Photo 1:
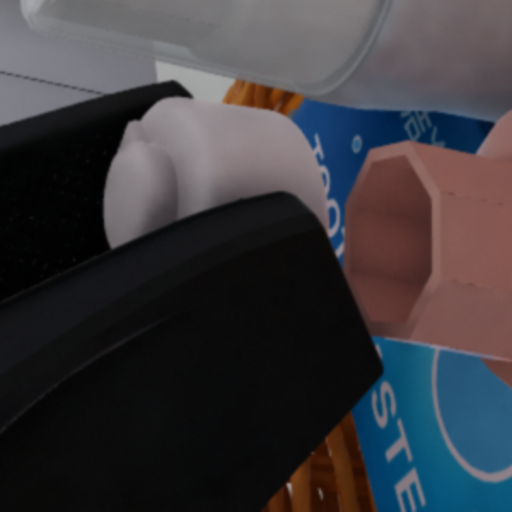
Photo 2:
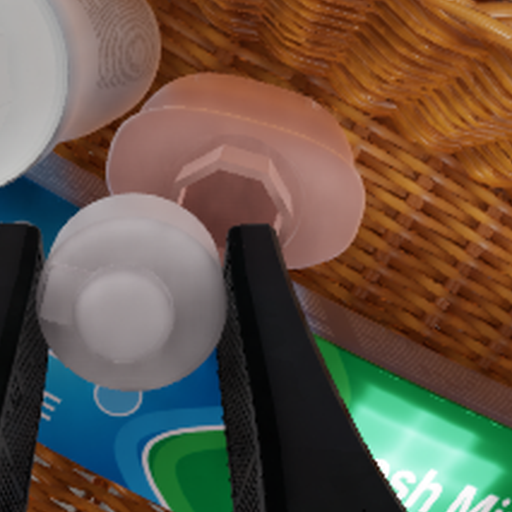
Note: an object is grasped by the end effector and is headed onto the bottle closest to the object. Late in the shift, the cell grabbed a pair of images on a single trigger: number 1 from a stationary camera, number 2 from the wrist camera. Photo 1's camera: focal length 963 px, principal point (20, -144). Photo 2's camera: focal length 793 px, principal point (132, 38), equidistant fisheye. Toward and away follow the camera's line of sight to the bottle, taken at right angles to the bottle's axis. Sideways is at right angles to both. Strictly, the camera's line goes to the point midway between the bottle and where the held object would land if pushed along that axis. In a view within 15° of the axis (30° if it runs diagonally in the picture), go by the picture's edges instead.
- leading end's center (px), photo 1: (270, 223)
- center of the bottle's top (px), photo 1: (388, 238)
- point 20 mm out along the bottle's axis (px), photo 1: (204, 201)
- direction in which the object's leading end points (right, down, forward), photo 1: [0.95, 0.19, 0.24]
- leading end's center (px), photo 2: (134, 273)
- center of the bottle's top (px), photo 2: (226, 225)
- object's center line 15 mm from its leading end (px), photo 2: (130, 311)
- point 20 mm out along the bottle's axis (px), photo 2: (215, 265)
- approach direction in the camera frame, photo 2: [0.18, -0.03, 0.98]
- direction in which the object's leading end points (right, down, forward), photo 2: [0.03, -0.05, 1.00]
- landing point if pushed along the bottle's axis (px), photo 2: (142, 260)
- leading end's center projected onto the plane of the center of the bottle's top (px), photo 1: (323, 233)

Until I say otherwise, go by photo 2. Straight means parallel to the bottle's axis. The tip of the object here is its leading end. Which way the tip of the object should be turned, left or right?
It should be turned to the right.

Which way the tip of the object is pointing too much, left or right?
It points too much to the left.

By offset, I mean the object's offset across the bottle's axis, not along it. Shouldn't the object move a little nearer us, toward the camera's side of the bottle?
Yes

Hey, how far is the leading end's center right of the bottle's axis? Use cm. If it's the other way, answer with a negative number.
-0.99

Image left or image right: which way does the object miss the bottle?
Image left
